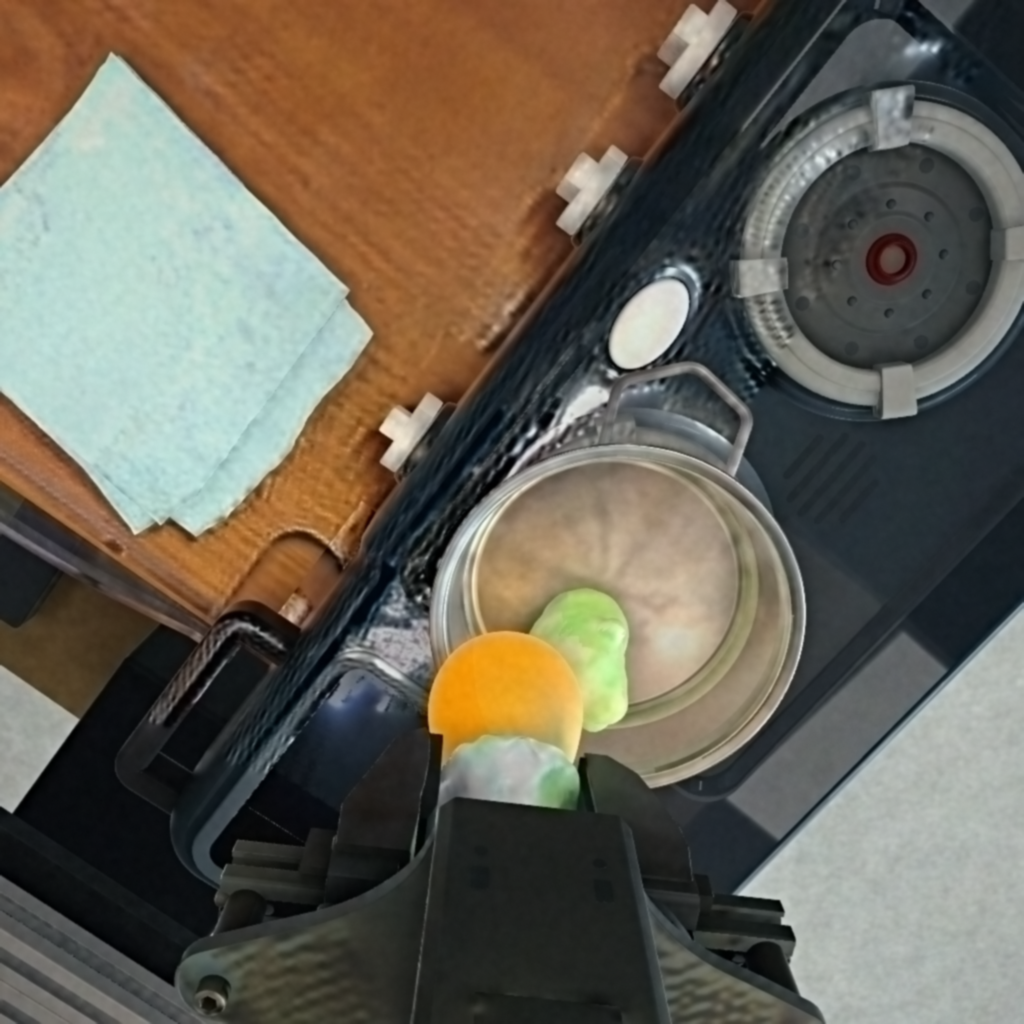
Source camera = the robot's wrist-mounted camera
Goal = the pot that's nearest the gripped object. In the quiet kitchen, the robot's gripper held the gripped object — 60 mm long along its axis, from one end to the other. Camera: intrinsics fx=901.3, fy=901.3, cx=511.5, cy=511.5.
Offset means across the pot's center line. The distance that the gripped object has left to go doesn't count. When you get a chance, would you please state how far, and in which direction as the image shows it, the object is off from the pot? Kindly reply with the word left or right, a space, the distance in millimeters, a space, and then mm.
left 30.9 mm
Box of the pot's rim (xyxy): [440, 454, 796, 784]
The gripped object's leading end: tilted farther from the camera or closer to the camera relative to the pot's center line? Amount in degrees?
Closer, 0.8°
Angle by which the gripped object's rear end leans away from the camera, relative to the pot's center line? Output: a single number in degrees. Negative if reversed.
0.8
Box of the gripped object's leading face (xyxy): [435, 629, 575, 754]
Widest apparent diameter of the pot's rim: 358 px
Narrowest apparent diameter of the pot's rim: 328 px
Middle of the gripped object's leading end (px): x=505, y=693
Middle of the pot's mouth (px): x=617, y=628
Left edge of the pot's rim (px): x=440, y=643
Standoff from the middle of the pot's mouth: 7.6 mm
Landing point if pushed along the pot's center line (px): x=506, y=680
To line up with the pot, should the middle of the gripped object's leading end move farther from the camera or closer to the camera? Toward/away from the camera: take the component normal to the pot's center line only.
Closer
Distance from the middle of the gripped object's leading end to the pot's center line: 33.3 mm
